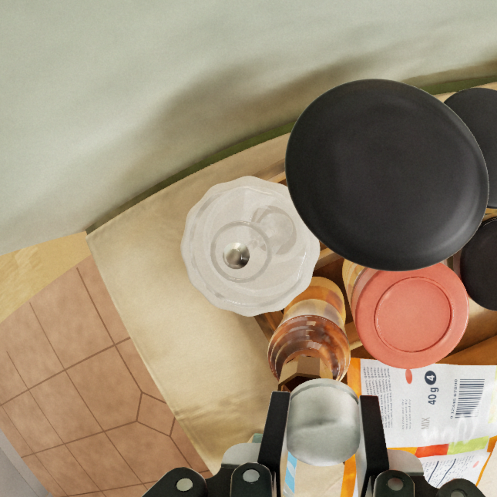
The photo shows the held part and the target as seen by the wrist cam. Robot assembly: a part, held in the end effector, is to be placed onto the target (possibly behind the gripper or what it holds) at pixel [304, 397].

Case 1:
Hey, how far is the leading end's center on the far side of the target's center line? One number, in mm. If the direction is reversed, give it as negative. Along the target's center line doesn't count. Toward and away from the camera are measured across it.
0
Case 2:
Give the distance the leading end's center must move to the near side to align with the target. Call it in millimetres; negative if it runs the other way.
0
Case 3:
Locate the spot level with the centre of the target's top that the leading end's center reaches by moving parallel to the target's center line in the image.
(323, 399)
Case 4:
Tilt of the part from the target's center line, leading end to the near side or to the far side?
near side
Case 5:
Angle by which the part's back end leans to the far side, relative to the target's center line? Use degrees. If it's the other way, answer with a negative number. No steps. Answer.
7
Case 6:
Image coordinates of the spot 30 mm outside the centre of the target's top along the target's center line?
(299, 443)
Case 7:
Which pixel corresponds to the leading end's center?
(323, 407)
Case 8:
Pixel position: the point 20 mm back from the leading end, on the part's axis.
(322, 444)
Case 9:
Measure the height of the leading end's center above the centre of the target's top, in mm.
6 mm
